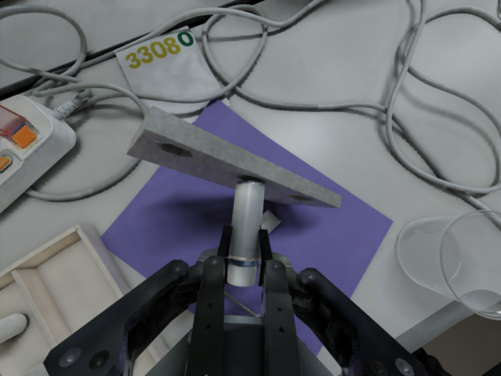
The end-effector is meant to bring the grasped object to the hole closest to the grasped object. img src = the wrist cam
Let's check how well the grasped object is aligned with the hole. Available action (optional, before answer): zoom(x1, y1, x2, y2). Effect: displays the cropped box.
zoom(160, 140, 320, 300)
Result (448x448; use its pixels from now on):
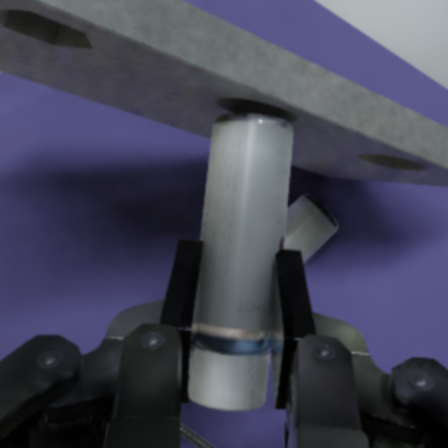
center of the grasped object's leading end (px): [254, 120]
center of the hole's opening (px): [256, 110]
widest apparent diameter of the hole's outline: 84 px
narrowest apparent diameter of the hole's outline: 17 px
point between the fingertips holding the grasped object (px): [237, 273]
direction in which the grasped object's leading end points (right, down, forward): [0.10, -0.98, 0.19]
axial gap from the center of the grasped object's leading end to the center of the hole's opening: 3.0 mm
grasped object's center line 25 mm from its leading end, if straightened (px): [235, 203]
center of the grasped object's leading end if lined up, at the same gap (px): [254, 120]
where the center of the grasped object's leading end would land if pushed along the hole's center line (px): [256, 111]

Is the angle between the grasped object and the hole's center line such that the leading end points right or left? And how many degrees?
7° left

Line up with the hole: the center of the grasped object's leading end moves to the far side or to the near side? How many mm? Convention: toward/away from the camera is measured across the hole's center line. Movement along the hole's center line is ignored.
0.6 mm to the near side

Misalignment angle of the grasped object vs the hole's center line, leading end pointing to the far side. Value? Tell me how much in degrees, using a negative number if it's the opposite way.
1

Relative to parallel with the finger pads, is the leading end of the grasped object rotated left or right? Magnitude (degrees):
2° right

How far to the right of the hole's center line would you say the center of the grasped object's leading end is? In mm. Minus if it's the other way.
-0.1
